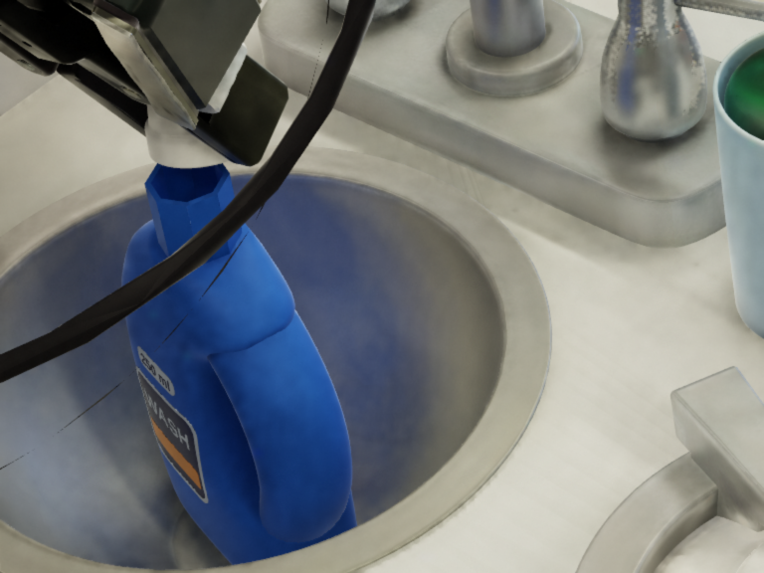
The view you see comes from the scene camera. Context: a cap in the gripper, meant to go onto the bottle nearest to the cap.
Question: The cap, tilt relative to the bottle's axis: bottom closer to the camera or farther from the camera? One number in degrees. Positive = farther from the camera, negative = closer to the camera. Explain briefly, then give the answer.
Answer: If it were straight, the cap would be seen about 52° from end-on
It's seen about 67° from end-on
Its top leans 67 - 52 = 15° farther from the camera, so its bottom points closer to the camera
Answer: -15
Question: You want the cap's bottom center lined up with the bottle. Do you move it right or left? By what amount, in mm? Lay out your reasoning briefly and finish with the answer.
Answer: Bottom at (202, 146), bottle at (187, 178)
Gap along the axis ≈ 3.9 mm
Pushed straight on, it lands at (205, 159)
Its miss has a component of 21.9 px right
Scale that way ≈ 4.23 px/mm
Offset = 21.9 / 4.23 = 5.2 mm
Answer: left, 5.2 mm
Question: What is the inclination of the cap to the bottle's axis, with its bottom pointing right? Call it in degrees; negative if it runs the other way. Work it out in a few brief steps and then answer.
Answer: Bottom at (202, 146)
10 mm back along its center line: (196, 107)
If it were straight, that would be at (194, 113)
The difference has a component of 2.7 px right
At about 4.27 px/mm, that's 2.7 / 4.27 = 0.6 mm
Its top leans asin(0.6 / 10) = 3° that way, so its bottom points left
Answer: -3
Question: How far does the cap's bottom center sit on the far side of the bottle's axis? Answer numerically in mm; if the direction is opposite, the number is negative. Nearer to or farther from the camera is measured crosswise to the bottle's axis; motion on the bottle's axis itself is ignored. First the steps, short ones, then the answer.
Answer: Bottom at (202, 146), bottle at (187, 178)
Gap along the axis ≈ 3.9 mm
Pushed straight on, it lands at (205, 159)
Its miss has a component of 14.5 px farther from the camera
Scale that way ≈ 2.64 px/mm
Offset = 14.5 / 2.64 = 5.5 mm
Answer: 5.5
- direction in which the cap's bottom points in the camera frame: [0.11, 0.89, 0.44]
